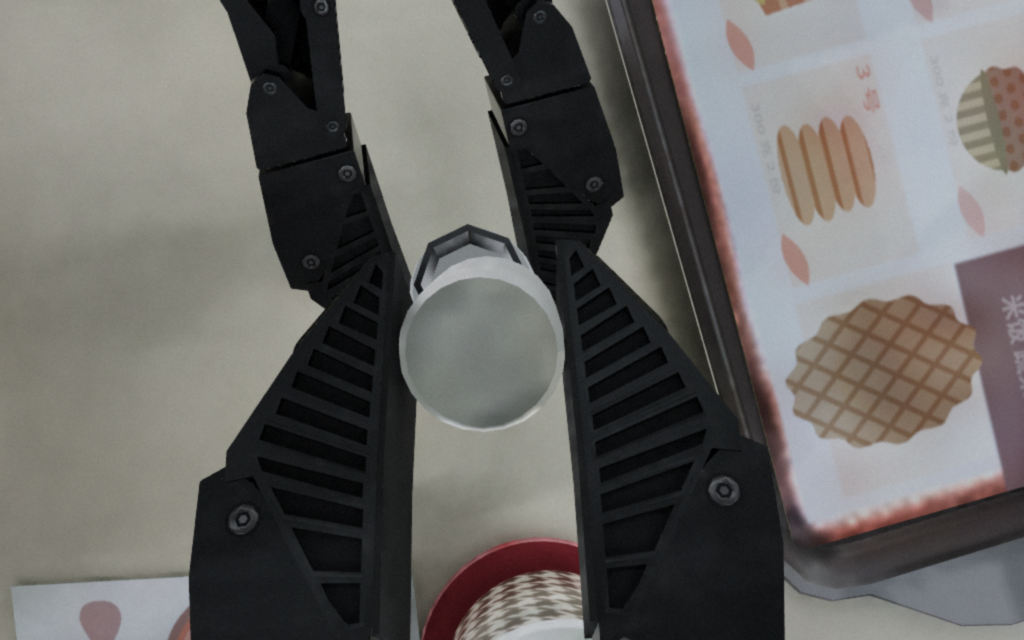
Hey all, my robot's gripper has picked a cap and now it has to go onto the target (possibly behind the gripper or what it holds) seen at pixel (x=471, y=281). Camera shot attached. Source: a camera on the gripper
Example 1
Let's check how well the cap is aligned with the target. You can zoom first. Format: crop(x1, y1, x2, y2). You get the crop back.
crop(260, 160, 630, 530)
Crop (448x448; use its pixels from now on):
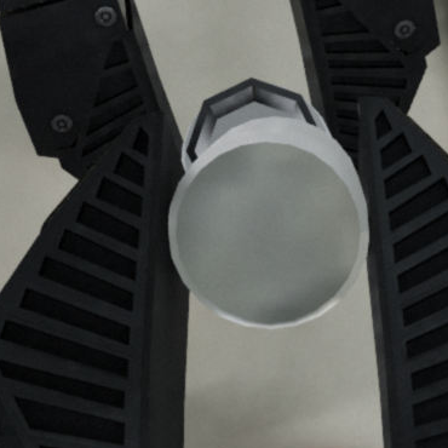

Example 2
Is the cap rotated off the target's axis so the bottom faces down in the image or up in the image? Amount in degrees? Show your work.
Bottom at (276, 202)
20 mm back along its center line: (270, 225)
If it were straight, that would be at (277, 201)
The difference has a component of 24.5 px down in the image
At about 6.5 px/mm, that's 24.5 / 6.5 = 3.8 mm
Its upper end leans asin(3.8 / 20) = 11° that way, so its bottom points up in the image
=> 11° up

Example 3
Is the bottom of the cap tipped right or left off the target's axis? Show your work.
Bottom at (276, 202)
20 mm back along its center line: (270, 225)
If it were straight, that would be at (277, 201)
The difference has a component of 7.6 px left
At about 6.5 px/mm, that's 7.6 / 6.5 = 1.2 mm
Its upper end leans asin(1.2 / 20) = 3° that way, so its bottom points right
=> Right

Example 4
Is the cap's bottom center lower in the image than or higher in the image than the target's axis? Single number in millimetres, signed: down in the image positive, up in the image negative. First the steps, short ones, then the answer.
Bottom at (276, 202), target at (255, 146)
Gap along the axis ≈ 4.4 mm
Pushed straight on, it lands at (276, 202)
Its miss has a component of 55.7 px down in the image
Scale that way ≈ 5.5 px/mm
Offset = 55.7 / 5.5 = 10.1 mm
=> 10.1

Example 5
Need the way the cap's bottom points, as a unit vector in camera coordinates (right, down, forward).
[0.02, -0.17, 0.99]
